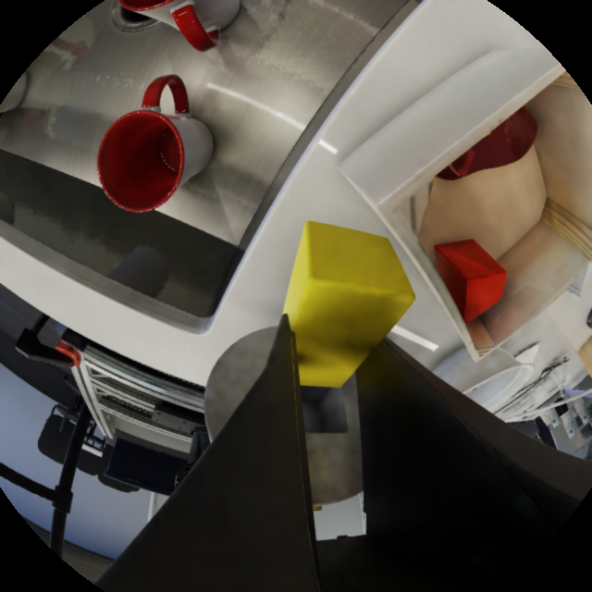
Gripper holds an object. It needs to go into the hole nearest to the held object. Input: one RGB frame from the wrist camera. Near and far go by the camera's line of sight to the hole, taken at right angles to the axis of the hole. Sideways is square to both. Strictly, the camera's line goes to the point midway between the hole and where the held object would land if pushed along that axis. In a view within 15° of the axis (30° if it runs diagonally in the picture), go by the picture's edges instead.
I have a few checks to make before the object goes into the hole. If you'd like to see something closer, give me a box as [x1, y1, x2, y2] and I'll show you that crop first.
[120, 150, 470, 500]
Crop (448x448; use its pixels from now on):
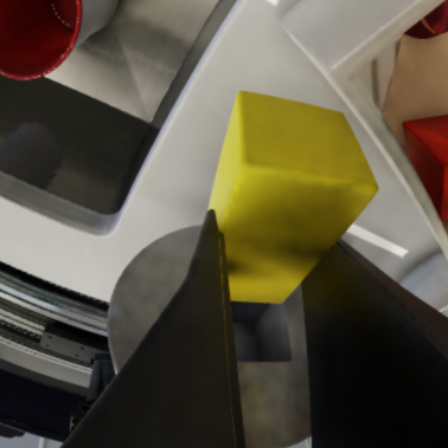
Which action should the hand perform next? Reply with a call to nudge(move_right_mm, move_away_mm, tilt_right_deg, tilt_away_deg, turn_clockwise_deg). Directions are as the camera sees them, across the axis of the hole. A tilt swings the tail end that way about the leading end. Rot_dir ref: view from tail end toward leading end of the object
nudge(11.1, -11.0, -1, 8, 0)
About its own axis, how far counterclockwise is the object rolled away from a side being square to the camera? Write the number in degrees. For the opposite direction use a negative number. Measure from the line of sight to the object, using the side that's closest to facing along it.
24
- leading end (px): [241, 265]
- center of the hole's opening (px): [245, 320]
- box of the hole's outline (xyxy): [199, 279, 292, 362]
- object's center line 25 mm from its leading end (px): [260, 225]
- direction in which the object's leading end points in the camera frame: [-0.19, 0.66, 0.72]
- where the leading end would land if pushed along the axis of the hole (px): [231, 285]
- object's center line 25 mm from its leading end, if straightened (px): [263, 217]
